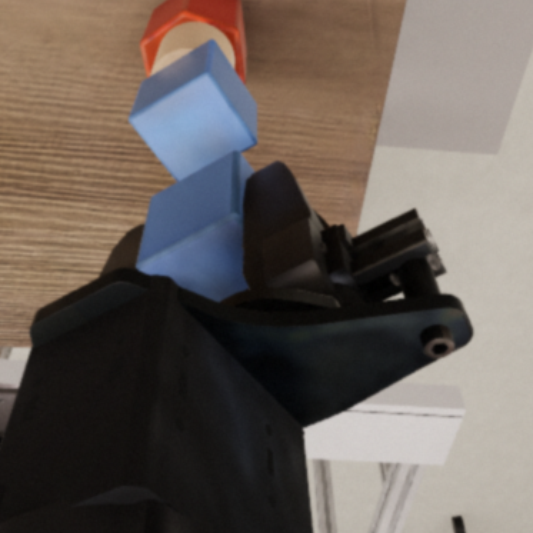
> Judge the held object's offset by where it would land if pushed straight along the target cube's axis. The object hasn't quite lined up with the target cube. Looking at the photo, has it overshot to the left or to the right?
It has overshot to the right.
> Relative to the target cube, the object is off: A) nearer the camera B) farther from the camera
B
